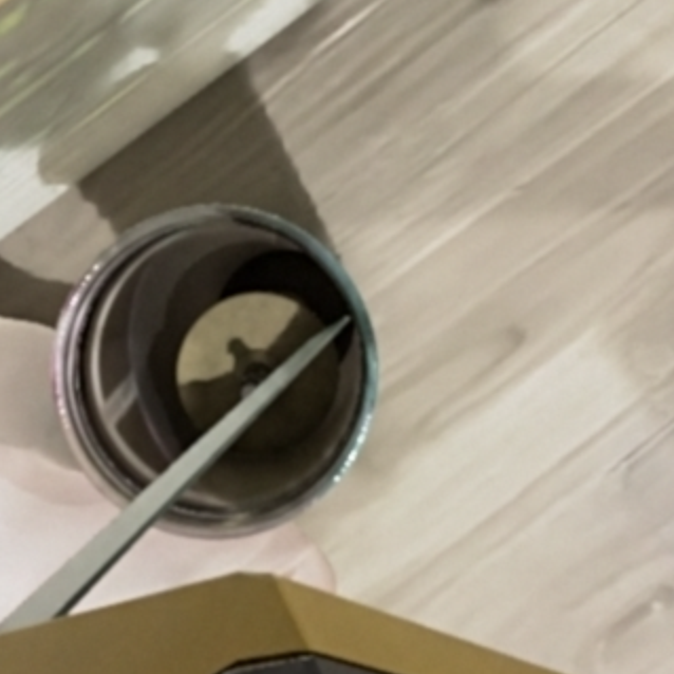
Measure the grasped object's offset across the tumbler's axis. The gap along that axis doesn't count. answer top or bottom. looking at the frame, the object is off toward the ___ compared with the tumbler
top
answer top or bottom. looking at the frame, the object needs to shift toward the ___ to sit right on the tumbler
bottom
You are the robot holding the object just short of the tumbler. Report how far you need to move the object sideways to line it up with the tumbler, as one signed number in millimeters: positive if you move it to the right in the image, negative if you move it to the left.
-34.2 mm
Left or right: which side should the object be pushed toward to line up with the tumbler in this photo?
left
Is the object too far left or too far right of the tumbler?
right
